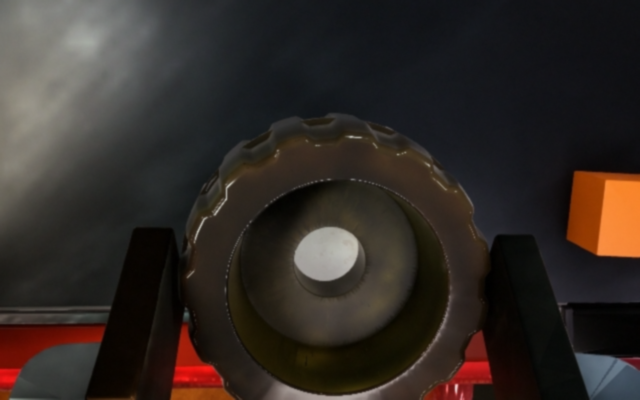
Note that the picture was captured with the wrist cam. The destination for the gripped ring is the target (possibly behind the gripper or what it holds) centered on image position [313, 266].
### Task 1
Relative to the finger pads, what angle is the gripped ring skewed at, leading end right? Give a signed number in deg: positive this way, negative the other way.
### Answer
-3
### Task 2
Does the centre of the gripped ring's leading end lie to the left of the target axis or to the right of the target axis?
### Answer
right
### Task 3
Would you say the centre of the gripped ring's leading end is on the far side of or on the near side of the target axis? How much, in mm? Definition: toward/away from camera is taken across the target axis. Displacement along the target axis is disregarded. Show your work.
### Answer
Leading end at (324, 247), target at (313, 266)
Gap along the axis ≈ 7.9 mm
Pushed straight on, it lands at (322, 239)
Its miss has a component of 23.7 px to the near side
Scale that way ≈ 4.0 px/mm
Offset = 23.7 / 4.0 = 5.9 mm
So: near side, 5.9 mm
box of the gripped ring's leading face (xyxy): [188, 112, 455, 373]
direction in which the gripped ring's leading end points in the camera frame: [-0.07, -0.17, 0.98]
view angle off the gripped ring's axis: 15°
